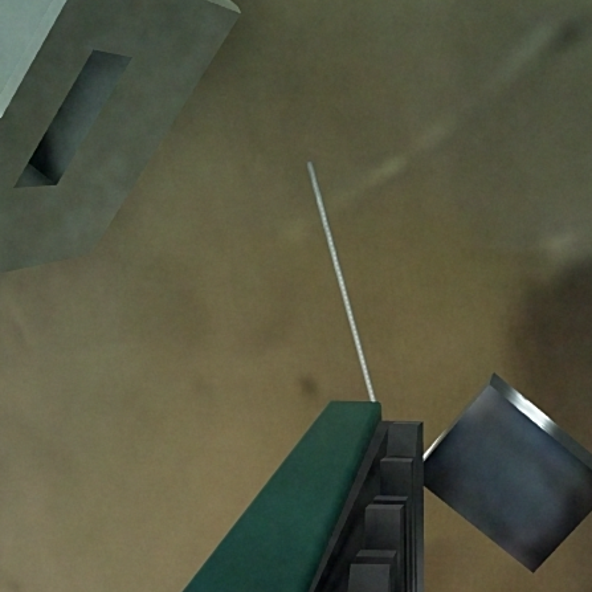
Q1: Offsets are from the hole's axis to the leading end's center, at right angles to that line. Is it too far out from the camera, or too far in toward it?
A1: Too far out from the camera, 5.1 mm.
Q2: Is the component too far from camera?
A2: Yes
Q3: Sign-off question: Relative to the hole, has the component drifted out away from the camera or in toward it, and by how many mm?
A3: Out away from the camera, 5.1 mm
